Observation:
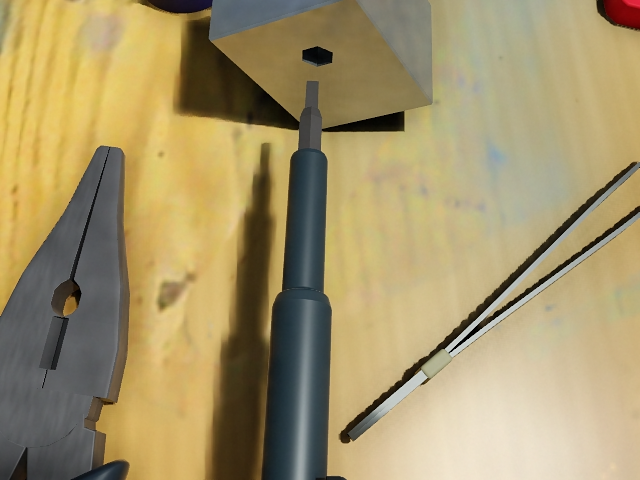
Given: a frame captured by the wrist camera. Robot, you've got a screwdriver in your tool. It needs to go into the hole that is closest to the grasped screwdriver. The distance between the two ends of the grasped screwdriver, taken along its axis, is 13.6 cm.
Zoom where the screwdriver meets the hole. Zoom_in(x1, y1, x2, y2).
zoom_in(200, 20, 450, 270)
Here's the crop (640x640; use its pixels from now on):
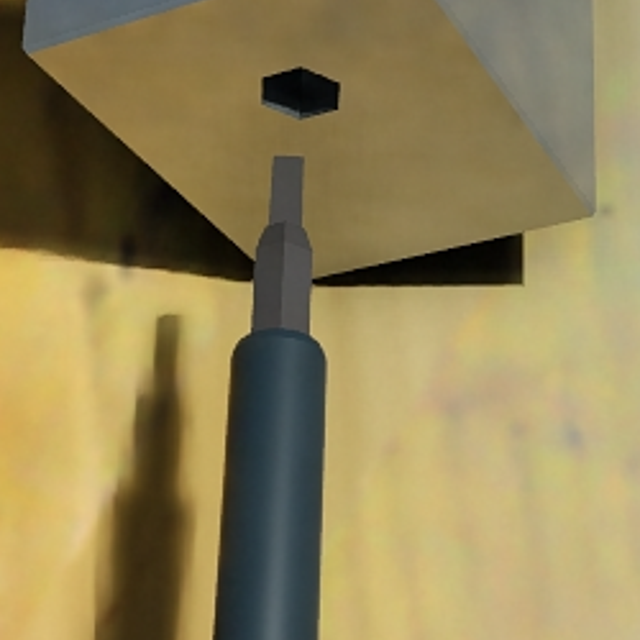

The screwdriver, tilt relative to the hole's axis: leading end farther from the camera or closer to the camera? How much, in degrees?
Farther, 5°

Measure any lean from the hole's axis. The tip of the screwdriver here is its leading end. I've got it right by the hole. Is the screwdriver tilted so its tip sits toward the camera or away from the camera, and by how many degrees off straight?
Tip away from the camera, 5°

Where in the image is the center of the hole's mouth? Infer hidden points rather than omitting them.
(300, 94)

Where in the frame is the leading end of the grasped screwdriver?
(288, 157)

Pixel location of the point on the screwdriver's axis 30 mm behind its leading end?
(272, 500)

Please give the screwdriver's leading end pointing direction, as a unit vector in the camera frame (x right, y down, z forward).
[0.03, -0.91, 0.41]

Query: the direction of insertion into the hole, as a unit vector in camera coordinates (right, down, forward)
[0.04, -0.94, 0.33]

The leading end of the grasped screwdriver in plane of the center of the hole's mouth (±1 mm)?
No

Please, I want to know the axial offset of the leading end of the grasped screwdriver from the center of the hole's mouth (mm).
6 mm

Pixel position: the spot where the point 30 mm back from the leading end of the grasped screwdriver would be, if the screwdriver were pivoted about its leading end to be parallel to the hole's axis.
(271, 514)

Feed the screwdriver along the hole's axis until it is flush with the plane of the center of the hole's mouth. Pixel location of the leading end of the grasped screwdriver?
(291, 91)
